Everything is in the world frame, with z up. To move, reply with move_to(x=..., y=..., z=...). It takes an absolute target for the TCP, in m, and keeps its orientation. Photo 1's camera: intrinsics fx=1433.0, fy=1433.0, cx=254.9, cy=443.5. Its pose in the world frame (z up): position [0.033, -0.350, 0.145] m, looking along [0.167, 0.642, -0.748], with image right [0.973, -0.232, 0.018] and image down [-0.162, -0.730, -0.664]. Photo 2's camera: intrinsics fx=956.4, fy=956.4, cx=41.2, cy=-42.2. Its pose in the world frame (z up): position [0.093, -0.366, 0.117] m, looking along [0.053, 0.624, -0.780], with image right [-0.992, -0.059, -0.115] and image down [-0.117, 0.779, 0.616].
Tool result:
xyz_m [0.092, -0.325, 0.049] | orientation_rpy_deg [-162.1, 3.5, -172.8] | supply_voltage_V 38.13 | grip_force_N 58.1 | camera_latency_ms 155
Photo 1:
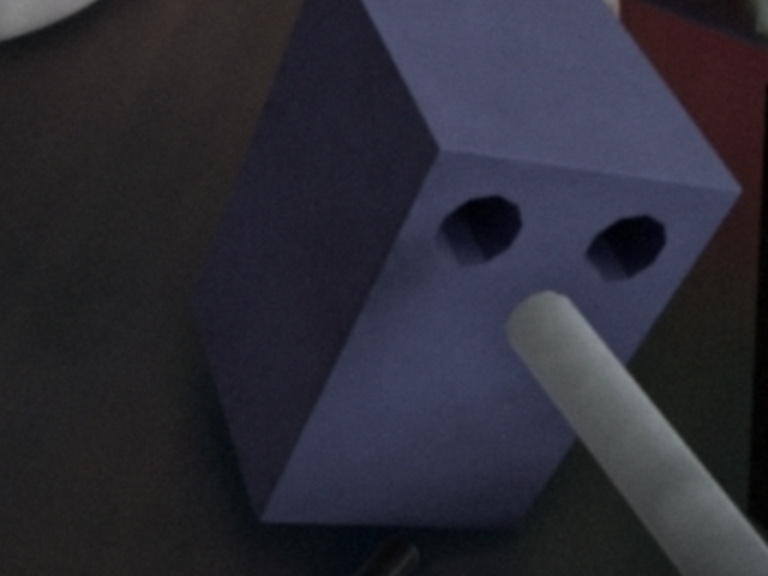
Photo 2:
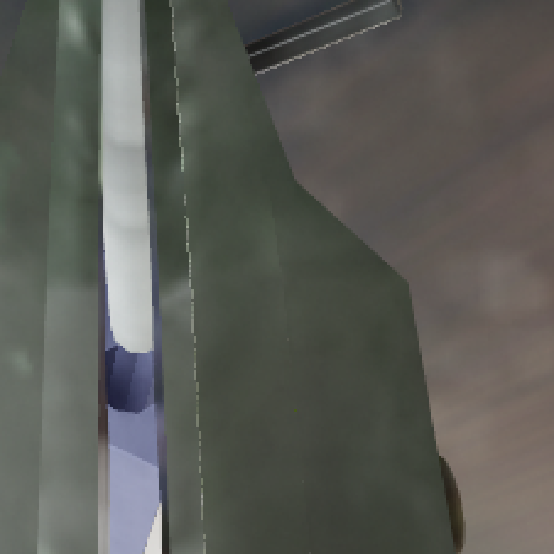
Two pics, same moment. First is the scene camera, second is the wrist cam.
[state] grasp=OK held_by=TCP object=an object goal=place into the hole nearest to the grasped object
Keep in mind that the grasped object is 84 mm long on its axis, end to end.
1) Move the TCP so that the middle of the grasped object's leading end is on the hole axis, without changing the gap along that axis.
move_to(x=0.092, y=-0.325, z=0.047)
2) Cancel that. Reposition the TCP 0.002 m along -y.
move_to(x=0.092, y=-0.327, z=0.049)
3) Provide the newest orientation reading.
[-162.1, 3.5, -172.8]
